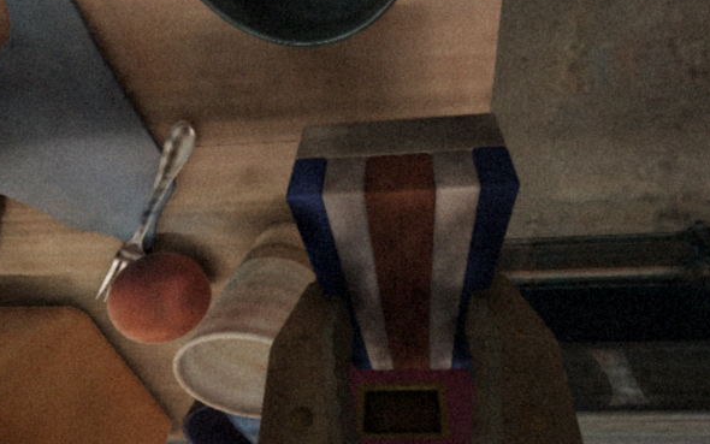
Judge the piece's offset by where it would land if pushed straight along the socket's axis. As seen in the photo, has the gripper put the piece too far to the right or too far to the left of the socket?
It has put it too far to the right.
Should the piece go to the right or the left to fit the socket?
It should go to the left.
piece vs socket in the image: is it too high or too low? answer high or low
high
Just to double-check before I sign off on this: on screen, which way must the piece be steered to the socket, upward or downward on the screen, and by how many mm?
Downward, 1 mm
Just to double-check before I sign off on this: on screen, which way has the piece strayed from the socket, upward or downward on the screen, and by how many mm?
Upward, 1 mm
